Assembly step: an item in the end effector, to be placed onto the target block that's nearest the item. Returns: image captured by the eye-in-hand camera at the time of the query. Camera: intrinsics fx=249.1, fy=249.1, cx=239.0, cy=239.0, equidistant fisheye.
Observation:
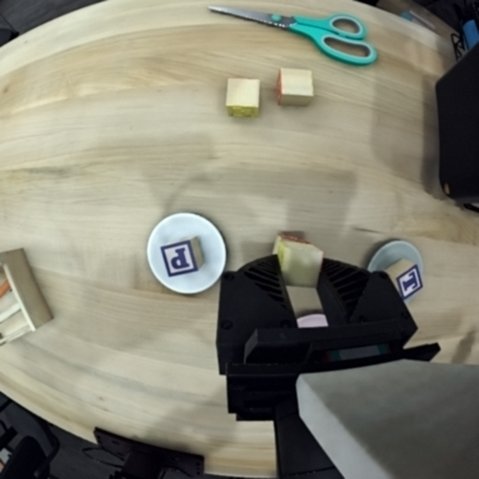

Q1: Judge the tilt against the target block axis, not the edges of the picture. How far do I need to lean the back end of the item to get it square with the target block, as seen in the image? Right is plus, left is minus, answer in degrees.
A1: -2.8°
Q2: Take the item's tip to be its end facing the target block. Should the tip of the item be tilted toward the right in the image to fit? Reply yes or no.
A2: yes
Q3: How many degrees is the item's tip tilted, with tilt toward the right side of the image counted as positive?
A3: -2.8°
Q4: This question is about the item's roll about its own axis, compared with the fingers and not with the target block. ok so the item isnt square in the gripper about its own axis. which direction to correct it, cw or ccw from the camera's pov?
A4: ccw
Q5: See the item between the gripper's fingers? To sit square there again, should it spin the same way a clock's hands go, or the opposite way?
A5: It should spin the opposite way to a clock's hands, by 5.5°.
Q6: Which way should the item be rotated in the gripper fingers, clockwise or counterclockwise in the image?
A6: Counterclockwise
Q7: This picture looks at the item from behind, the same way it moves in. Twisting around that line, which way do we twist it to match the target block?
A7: Clockwise.
